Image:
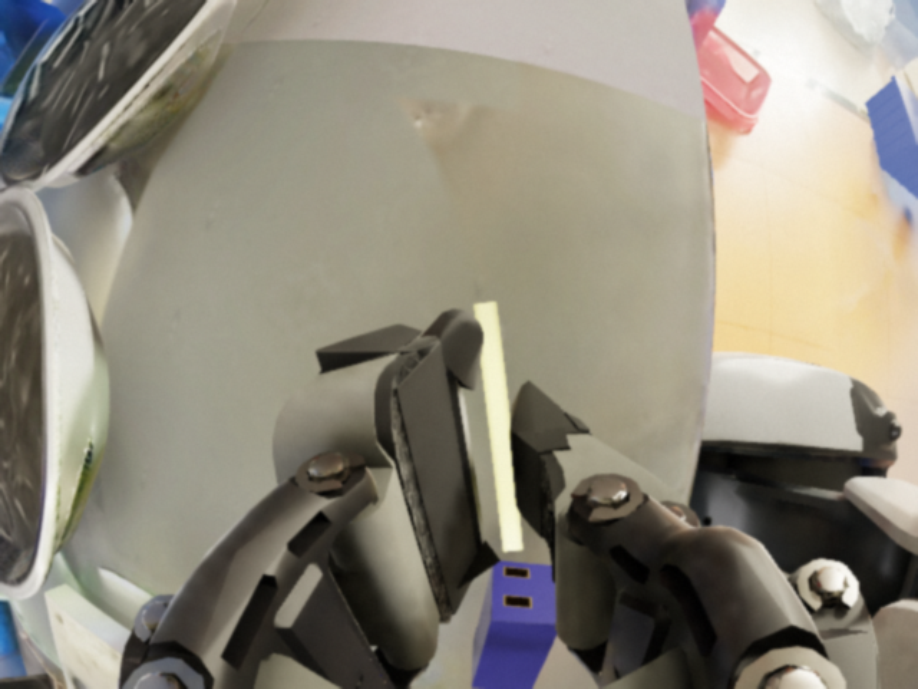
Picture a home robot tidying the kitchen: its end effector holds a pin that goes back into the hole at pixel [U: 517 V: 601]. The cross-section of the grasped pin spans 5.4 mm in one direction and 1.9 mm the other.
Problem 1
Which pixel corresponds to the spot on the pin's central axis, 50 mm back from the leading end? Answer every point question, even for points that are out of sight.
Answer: (493, 371)
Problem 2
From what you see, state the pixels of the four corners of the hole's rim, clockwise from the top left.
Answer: (505, 595), (529, 597), (530, 607), (505, 605)
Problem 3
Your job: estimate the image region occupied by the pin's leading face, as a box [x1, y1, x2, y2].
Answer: [502, 546, 522, 551]
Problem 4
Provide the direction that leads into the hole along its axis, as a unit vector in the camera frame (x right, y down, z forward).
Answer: [-0.12, 0.97, 0.21]
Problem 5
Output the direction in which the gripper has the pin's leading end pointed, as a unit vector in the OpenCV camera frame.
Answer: [0.13, 0.99, 0.08]
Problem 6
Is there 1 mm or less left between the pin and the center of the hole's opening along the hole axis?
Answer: no
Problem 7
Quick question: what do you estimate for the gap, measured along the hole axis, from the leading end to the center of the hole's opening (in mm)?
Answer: 21 mm
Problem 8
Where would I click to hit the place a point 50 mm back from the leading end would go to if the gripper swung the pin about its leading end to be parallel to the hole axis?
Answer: (549, 376)
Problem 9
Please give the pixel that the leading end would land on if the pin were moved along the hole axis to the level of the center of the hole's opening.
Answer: (499, 600)
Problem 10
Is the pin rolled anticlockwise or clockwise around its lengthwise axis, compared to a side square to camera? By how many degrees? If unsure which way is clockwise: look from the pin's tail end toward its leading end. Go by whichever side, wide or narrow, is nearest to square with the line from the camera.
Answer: Hard to tell from this view: probably between 15 degrees clockwise and 14 degrees anticlockwise. A closer look or another angle would help.
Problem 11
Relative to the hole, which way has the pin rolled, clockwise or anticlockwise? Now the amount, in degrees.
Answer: Unclear from this view: probably between 18 degrees clockwise and 10 degrees anticlockwise. I'd look again from closer, or from another side.
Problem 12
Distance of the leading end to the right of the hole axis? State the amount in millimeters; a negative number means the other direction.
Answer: -5
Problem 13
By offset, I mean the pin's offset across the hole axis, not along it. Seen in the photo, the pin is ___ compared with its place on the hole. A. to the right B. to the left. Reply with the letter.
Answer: B
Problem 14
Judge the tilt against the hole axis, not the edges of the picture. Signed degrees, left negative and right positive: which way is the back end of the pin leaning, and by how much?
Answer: -16°
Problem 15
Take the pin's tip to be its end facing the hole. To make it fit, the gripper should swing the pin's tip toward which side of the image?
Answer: Left
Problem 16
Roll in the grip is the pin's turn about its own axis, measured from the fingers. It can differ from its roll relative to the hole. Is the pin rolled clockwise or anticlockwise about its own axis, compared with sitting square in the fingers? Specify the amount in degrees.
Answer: Can't tell exactly from this view: probably between 17 degrees clockwise and 11 degrees anticlockwise. A closer look or another angle would help.
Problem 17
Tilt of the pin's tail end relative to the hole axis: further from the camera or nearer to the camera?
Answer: further
